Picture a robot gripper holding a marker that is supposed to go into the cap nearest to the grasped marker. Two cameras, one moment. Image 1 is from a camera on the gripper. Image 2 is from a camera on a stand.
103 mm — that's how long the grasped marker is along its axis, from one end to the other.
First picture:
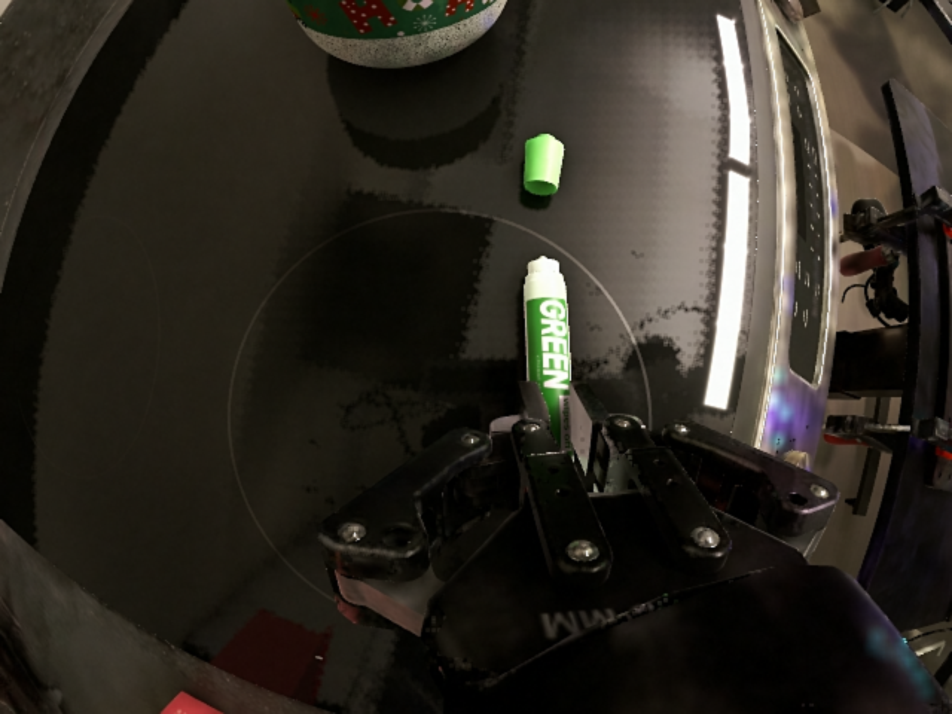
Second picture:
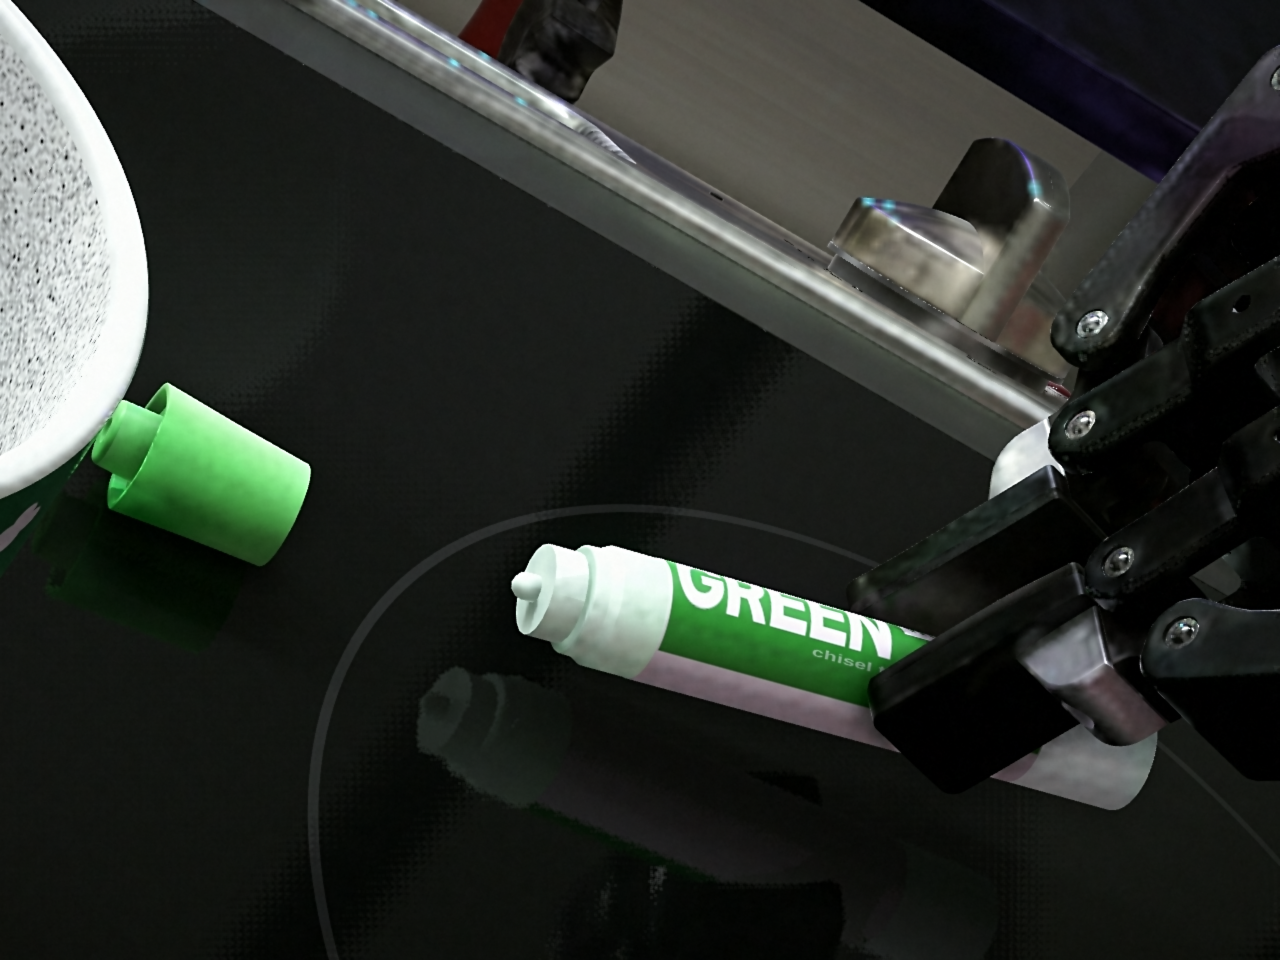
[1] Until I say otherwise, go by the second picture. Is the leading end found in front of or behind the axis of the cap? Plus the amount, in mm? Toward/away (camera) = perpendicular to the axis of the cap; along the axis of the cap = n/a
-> behind, 1 mm

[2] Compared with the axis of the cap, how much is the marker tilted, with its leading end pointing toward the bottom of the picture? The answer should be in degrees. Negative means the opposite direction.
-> 9.6

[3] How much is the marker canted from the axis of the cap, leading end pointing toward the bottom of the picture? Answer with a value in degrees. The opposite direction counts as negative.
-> 9.6

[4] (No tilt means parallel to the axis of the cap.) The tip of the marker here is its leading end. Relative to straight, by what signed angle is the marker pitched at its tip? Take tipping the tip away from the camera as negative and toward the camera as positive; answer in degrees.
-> +4.5°

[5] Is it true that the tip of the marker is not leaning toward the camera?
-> No
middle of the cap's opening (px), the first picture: (540, 187)
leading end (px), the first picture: (542, 256)
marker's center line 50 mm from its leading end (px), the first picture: (548, 371)
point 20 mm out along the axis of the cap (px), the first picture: (535, 226)
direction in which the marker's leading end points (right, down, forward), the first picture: [-0.02, -0.99, 0.14]
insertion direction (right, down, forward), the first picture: [0.14, -0.99, 0.06]
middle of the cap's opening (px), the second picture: (283, 515)
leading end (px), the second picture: (512, 582)
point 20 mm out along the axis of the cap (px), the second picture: (408, 574)
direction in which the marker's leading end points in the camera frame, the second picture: [-0.89, -0.26, -0.37]
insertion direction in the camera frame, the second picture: [-0.85, -0.42, -0.30]
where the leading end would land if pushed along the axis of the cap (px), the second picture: (299, 479)
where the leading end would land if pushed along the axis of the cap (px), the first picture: (550, 185)

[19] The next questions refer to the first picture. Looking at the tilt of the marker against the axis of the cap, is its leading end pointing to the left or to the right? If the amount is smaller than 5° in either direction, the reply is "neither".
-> left
